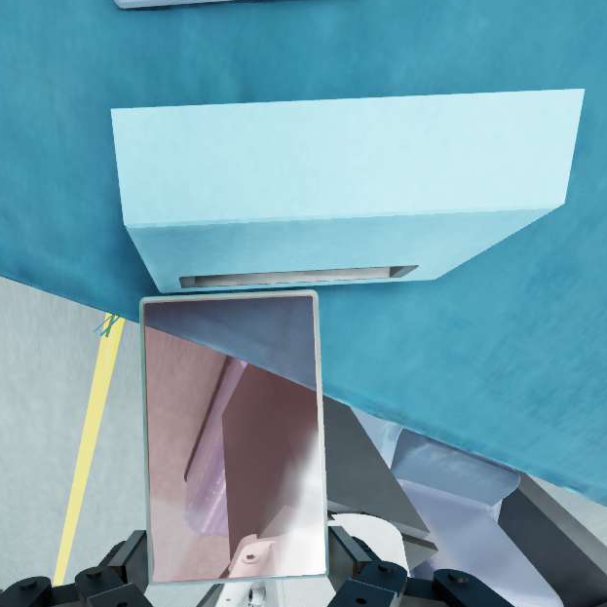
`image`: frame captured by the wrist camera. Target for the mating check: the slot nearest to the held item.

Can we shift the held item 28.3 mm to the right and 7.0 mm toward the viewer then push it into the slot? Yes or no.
No. Tilt the held item's rear end 11° away from the viewer, pivoting on its leading end. Then make that move, and guide it straight in.
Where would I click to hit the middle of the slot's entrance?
x=296, y=277
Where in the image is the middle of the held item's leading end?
x=227, y=295
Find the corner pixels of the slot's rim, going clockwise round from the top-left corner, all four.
x=193, y=276, x=405, y=266, x=391, y=277, x=195, y=287
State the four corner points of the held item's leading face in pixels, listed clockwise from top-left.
x=139, y=295, x=316, y=286, x=312, y=294, x=143, y=303
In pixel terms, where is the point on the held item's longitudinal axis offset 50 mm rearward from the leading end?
x=232, y=413
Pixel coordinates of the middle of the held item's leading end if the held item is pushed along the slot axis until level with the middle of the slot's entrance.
x=227, y=289
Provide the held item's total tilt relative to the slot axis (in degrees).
11°
